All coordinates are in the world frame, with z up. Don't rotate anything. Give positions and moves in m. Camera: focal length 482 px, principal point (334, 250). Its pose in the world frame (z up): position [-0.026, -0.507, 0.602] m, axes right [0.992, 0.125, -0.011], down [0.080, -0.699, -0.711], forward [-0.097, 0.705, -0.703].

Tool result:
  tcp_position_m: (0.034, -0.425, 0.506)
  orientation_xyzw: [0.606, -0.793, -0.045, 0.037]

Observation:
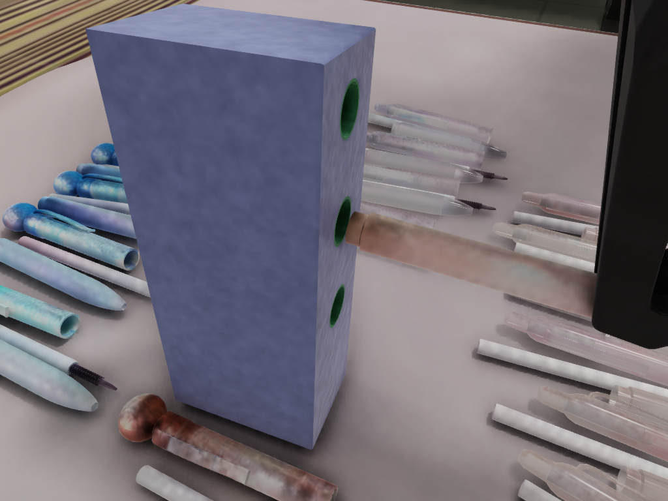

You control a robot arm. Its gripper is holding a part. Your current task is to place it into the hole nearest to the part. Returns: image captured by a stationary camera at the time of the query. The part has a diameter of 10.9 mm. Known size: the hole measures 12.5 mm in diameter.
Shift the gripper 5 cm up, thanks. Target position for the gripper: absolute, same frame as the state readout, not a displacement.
(0.034, -0.425, 0.556)
